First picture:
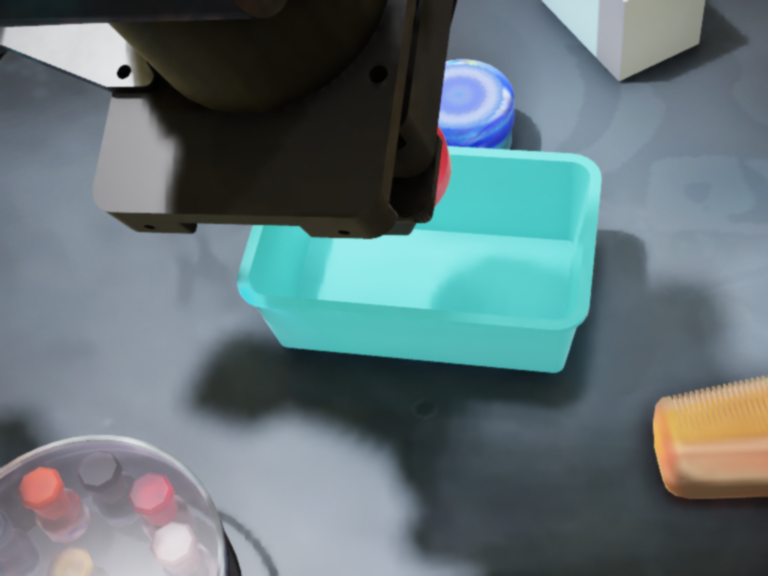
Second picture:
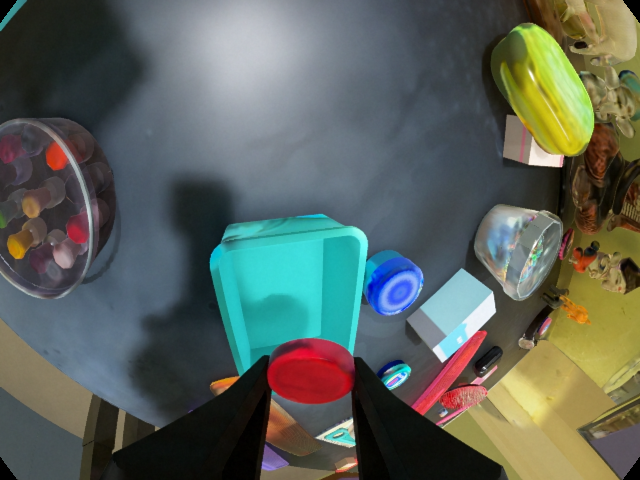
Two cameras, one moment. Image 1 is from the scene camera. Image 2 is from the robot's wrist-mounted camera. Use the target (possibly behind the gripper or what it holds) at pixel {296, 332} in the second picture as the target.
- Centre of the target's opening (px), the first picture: (421, 227)
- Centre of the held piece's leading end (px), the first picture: (391, 170)
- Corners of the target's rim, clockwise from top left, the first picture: (287, 145), (592, 163), (575, 322), (243, 293)
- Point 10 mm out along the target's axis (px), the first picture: (418, 206)
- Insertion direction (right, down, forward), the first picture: [0.11, 0.58, 0.81]
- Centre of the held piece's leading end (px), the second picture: (311, 365)
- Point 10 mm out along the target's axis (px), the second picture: (301, 346)
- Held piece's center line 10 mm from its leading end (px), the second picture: (311, 384)
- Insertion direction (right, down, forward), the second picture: [-0.32, -0.42, 0.85]
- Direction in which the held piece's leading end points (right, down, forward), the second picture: [0.00, -0.44, 0.90]
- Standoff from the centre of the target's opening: 26.7 mm
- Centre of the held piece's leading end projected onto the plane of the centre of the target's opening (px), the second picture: (295, 323)
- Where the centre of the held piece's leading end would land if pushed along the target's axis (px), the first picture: (401, 226)
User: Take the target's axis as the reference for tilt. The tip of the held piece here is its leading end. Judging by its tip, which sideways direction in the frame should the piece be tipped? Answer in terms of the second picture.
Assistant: Left
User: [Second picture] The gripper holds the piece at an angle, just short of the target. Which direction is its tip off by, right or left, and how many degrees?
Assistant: Right, 18.3 degrees
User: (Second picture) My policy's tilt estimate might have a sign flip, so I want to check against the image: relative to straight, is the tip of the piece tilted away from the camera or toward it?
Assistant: The tip is tilted away from the camera.
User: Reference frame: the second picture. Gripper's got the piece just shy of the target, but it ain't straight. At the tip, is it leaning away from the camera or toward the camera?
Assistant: Away
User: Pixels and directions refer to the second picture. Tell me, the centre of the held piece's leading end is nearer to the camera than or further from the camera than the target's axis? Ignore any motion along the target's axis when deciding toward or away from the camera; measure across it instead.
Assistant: Nearer
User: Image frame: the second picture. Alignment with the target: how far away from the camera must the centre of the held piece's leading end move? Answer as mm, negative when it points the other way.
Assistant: 6.3
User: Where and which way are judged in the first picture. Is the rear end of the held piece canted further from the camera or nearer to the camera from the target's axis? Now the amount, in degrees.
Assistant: 18.0° nearer
